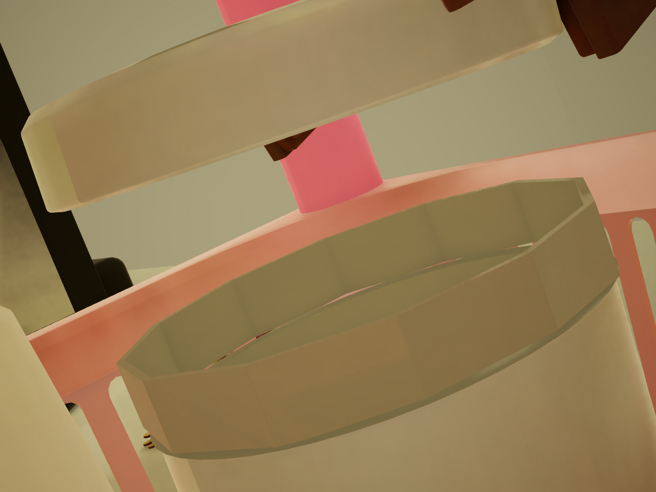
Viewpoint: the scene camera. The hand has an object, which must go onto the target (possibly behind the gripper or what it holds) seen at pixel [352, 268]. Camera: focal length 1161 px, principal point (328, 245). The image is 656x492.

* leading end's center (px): (306, 128)
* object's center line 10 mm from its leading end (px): (286, 70)
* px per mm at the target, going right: 6.2
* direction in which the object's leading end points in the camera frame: [0.33, 0.94, 0.12]
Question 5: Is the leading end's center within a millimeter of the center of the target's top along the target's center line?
no
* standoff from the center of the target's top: 24 mm
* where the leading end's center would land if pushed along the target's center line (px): (355, 258)
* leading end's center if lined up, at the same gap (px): (300, 133)
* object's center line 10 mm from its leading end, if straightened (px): (284, 71)
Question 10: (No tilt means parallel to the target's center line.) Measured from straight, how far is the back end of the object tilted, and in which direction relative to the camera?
3°, away from the camera
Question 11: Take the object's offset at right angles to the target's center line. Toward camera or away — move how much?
8 mm toward the camera.
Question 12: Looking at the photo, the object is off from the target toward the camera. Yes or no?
No
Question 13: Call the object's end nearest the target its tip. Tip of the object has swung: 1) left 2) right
1
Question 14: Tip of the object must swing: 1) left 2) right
2
